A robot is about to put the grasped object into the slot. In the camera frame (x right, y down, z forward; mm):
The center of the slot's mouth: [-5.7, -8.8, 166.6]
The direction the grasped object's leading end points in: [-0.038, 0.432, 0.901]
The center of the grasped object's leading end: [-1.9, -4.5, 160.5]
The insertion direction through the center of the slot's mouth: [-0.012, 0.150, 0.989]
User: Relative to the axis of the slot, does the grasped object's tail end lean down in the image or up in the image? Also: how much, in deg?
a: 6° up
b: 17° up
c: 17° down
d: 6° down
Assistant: b
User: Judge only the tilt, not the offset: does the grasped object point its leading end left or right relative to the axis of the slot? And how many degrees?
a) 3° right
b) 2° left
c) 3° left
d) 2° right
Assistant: b
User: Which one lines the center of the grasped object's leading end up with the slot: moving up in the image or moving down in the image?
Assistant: up
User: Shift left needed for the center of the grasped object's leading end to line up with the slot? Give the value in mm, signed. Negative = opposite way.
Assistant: 3.7
